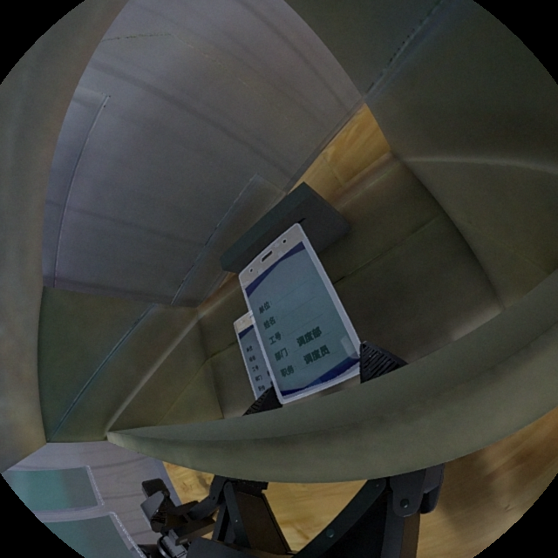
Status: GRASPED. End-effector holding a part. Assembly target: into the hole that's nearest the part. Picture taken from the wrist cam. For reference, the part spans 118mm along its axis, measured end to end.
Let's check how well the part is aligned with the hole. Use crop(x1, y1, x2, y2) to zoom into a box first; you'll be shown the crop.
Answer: crop(150, 170, 410, 430)
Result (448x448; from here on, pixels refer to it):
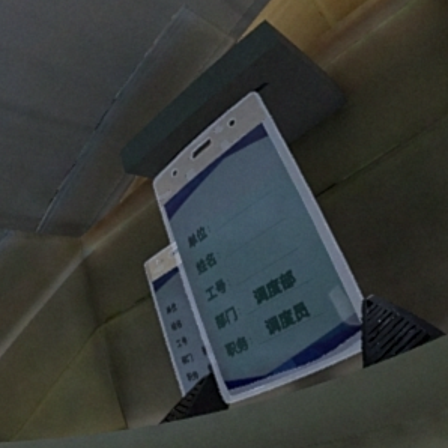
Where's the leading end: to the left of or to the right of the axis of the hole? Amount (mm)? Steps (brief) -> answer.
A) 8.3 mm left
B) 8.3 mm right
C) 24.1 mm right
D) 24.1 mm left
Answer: Leading end at (198, 138), hole at (211, 126)
Gap along the axis ≈ 10.3 mm
Pushed straight in, it lands at (192, 122)
Its miss has a component of 16.4 px to the left
Scale that way ≈ 1.97 px/mm
Offset = 16.4 / 1.97 = 8.3 mm
Answer: A
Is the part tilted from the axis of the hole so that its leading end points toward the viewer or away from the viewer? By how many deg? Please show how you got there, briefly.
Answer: If it were straight, the part would be seen about 56° from end-on
It's seen about 53° from end-on
Its tail end leans 56 - 53 = 3° toward the viewer, so its leading end points away from the viewer
Answer: away, 3°
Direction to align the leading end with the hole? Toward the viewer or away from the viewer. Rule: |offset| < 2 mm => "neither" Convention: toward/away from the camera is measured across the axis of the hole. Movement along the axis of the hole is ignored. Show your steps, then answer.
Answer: Leading end at (198, 138), hole at (211, 126)
Gap along the axis ≈ 10.3 mm
Pushed straight in, it lands at (192, 122)
Its miss has a component of 10.5 px toward the viewer
Scale that way ≈ 1.13 px/mm
Offset = 10.5 / 1.13 = 9.3 mm
Answer: away
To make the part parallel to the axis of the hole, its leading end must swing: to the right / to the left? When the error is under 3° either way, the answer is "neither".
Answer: neither
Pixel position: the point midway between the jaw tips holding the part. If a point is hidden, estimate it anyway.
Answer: (289, 326)
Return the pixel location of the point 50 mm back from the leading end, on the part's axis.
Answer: (233, 227)
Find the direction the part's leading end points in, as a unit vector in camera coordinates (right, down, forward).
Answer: [-0.33, -0.81, 0.48]
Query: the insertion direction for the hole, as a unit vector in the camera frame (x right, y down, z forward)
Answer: [-0.31, -0.84, 0.44]
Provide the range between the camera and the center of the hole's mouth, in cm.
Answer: 21.0 cm
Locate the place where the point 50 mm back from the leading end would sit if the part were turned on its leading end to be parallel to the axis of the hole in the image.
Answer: (231, 230)
